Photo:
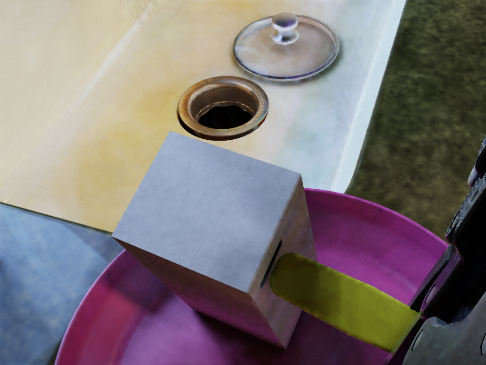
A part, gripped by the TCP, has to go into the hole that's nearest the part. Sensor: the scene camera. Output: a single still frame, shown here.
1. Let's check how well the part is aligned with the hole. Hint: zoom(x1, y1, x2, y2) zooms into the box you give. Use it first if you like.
zoom(220, 125, 460, 365)
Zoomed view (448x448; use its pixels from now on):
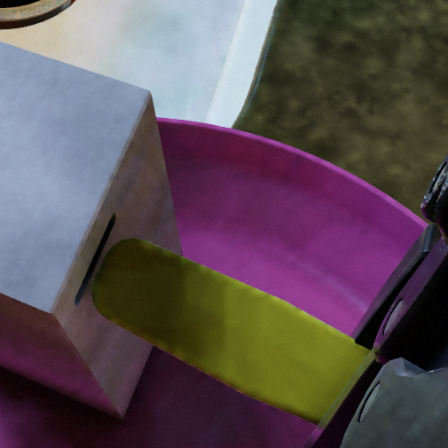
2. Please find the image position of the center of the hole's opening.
x=95, y=259
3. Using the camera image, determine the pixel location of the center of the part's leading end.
x=99, y=266
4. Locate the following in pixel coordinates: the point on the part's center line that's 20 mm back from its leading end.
x=211, y=321
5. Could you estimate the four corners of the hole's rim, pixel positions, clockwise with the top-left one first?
x=114, y=210, x=116, y=218, x=76, y=308, x=73, y=301
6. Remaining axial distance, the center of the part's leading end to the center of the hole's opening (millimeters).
1 mm
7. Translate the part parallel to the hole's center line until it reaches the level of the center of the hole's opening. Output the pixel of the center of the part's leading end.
x=95, y=264
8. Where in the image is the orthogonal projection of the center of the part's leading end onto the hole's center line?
x=99, y=260
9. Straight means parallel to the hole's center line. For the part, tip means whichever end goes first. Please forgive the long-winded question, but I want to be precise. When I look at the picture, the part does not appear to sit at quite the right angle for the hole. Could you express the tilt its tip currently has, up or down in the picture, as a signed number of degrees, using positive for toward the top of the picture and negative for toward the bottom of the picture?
+5°
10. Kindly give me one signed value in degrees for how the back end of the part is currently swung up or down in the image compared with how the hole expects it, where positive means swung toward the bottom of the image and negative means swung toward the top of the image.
+5°
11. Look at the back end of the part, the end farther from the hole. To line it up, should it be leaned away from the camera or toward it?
Toward it
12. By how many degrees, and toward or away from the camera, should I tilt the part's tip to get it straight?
5 degrees, away from the camera.
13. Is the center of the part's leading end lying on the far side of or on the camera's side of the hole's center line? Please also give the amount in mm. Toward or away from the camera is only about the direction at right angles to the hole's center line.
1 mm to the far side
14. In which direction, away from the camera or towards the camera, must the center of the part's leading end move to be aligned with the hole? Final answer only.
towards
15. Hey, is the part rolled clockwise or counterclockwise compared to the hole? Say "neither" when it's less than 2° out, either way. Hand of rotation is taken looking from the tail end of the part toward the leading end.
counterclockwise
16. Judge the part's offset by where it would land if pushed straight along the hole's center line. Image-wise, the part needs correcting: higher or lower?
Higher
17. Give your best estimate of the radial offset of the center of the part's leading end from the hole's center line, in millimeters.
2
